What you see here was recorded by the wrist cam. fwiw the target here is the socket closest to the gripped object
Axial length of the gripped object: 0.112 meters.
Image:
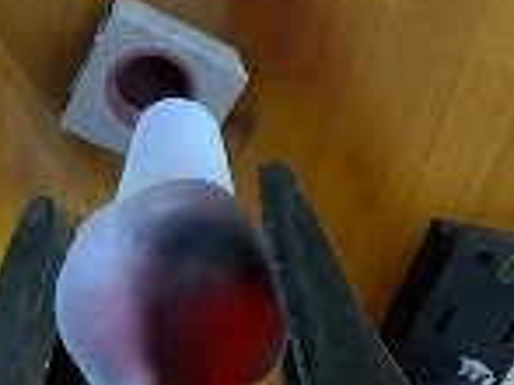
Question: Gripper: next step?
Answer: Tilt the gripped object's back end 10 degrees away from the camera, pivoting on its leading end. Shift the gripped object 7.3 mm left and 2.8 mm toward the camera. Then push it straight in.
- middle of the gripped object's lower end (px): (177, 139)
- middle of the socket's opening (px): (151, 91)
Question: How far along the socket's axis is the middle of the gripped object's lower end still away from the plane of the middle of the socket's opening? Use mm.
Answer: Hard to tell from this far: probably 26 to 49 mm. A closer look would settle it.
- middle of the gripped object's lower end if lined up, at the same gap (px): (151, 131)
